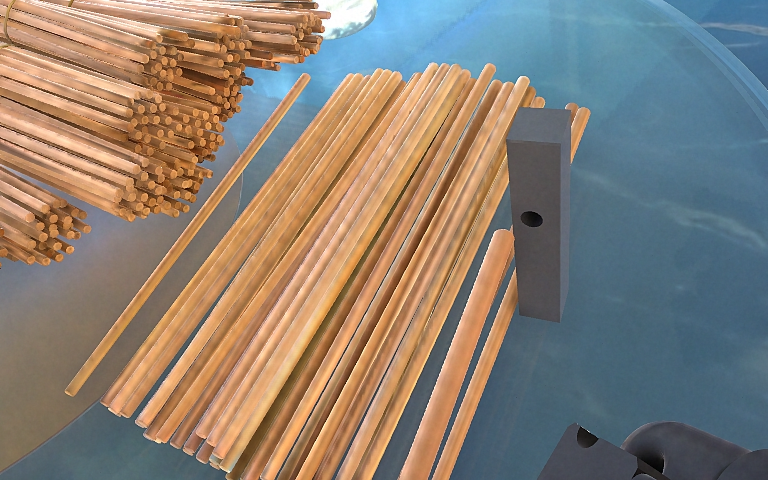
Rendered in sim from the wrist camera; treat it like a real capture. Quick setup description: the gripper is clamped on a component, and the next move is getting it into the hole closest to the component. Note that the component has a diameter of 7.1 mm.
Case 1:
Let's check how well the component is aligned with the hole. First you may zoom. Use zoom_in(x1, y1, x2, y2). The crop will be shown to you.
zoom_in(440, 170, 570, 300)
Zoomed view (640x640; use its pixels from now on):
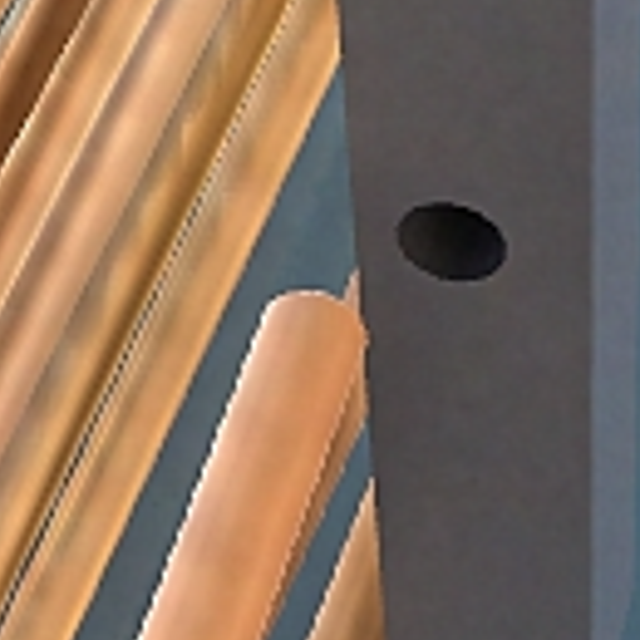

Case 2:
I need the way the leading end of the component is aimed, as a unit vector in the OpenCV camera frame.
[0.38, -0.71, 0.59]

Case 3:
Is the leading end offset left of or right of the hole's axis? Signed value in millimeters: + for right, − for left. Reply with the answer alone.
-6.9

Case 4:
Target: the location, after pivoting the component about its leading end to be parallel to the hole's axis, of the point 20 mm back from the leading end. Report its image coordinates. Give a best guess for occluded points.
x=238, y=545

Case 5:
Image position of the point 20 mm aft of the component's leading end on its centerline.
x=235, y=543

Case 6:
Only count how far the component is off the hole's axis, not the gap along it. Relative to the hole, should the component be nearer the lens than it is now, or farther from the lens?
Farther

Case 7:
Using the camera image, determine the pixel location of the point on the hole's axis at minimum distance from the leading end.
x=406, y=378

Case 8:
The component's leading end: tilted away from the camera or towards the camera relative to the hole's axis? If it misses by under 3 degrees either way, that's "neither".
neither

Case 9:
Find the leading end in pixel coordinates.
x=317, y=323

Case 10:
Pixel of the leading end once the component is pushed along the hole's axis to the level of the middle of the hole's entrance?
x=364, y=189
